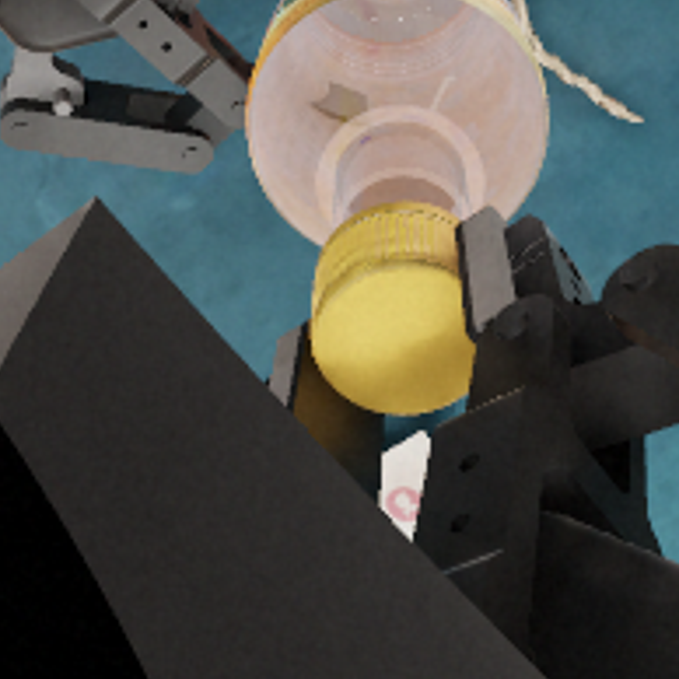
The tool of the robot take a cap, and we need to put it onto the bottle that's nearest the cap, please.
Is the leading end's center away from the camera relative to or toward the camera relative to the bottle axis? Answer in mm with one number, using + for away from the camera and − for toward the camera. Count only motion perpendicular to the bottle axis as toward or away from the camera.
6

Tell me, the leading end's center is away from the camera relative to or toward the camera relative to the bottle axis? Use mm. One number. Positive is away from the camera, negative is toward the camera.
6
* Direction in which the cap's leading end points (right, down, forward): [0.03, -0.41, 0.91]
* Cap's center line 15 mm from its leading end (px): (403, 325)
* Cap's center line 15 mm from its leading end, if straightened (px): (404, 327)
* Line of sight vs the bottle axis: 27.4°
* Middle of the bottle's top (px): (402, 232)

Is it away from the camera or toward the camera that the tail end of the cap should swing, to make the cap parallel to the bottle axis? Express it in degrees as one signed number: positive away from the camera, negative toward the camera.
1.3
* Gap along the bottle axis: 7 mm
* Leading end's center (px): (403, 281)
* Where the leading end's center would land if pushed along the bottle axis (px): (402, 260)
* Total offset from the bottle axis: 6 mm
